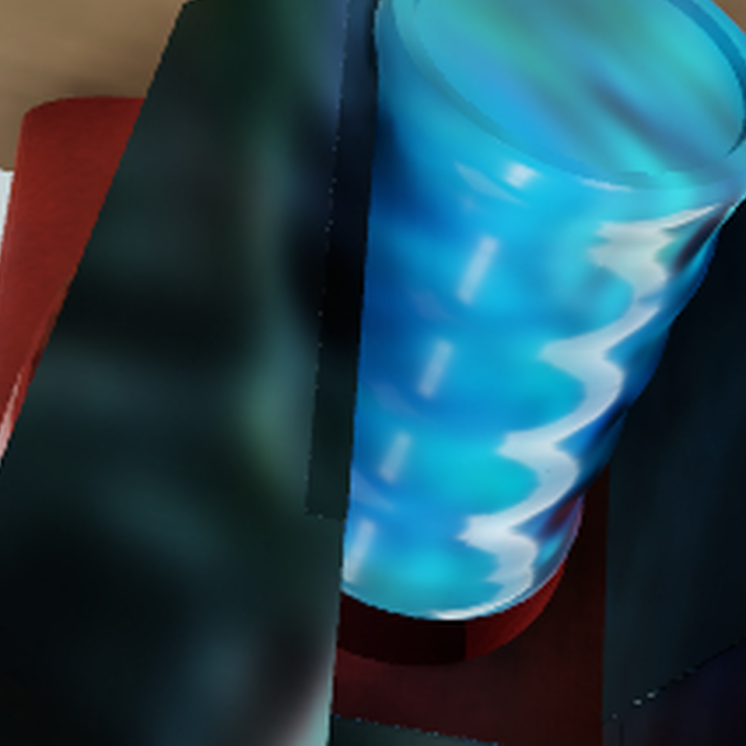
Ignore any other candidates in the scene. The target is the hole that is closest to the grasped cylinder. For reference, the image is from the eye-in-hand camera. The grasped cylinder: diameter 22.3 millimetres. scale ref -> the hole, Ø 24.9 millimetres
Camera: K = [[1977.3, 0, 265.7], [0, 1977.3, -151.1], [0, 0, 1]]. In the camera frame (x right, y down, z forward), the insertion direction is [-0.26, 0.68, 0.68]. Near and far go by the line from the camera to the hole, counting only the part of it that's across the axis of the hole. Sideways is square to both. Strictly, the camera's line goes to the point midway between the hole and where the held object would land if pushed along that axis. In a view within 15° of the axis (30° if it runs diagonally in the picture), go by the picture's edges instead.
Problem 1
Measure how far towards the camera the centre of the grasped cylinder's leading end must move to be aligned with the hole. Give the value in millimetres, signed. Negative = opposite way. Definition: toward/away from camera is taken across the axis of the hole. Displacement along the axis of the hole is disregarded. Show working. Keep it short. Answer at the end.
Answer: Leading end at (403, 467), hole at (391, 473)
Gap along the axis ≈ 4.4 mm
Pushed straight in, it lands at (382, 499)
Its miss has a component of 26.0 px nearer to the camera
Scale that way ≈ 13.34 px/mm
Offset = 26.0 / 13.34 = 1.9 mm
Final answer: -1.9
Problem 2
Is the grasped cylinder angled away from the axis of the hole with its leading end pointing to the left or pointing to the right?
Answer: Right
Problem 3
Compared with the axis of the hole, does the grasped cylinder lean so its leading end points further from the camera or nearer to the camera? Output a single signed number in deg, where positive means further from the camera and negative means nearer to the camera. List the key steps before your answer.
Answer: Leading end at (403, 467)
30 mm back along its center line: (555, 116)
If it were straight, that would be at (579, 200)
The difference has a component of 62.8 px further from the camera
At about 13.66 px/mm, that's 62.8 / 13.66 = 4.6 mm
Its back end leans asin(4.6 / 30) = 9° that way, so its leading end points nearer to the camera
Final answer: -9
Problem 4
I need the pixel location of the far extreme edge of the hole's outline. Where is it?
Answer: (476, 345)
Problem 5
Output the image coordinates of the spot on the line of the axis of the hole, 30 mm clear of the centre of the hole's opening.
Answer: (558, 219)
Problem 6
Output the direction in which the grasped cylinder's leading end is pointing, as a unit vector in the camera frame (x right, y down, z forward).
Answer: [-0.24, 0.81, 0.54]
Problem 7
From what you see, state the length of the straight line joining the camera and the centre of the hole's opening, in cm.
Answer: 13.5 cm
